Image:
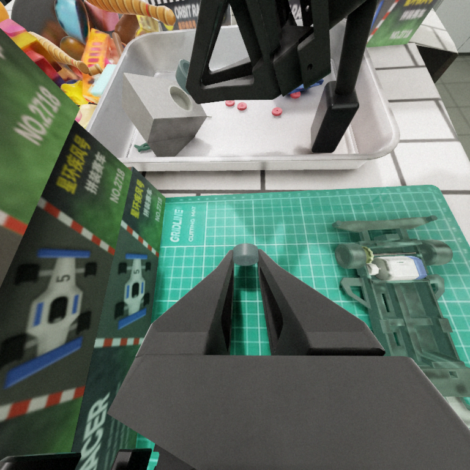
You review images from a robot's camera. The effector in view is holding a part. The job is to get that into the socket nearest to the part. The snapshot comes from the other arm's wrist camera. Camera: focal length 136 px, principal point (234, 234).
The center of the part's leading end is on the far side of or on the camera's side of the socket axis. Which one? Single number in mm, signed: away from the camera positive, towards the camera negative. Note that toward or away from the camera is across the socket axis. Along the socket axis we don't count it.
0.0
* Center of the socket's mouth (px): (181, 98)
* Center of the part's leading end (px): (186, 84)
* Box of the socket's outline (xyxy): [169, 86, 191, 110]
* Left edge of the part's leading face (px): (175, 73)
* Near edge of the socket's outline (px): (178, 105)
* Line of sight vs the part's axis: 59°
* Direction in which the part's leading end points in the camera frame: [-0.63, 0.17, 0.75]
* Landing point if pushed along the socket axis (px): (181, 98)
